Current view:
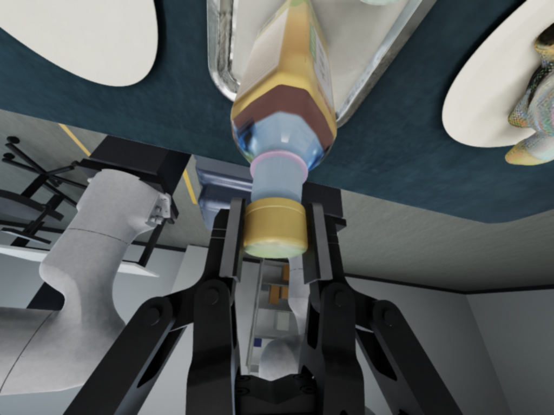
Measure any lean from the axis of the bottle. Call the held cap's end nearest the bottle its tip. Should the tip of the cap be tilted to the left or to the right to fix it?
The tip should be tilted to the right.
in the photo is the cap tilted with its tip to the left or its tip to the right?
left
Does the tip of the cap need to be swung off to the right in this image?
Yes.
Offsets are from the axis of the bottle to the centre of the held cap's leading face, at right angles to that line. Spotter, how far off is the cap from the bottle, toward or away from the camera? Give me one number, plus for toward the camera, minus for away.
-3 mm
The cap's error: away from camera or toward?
Away from the camera.
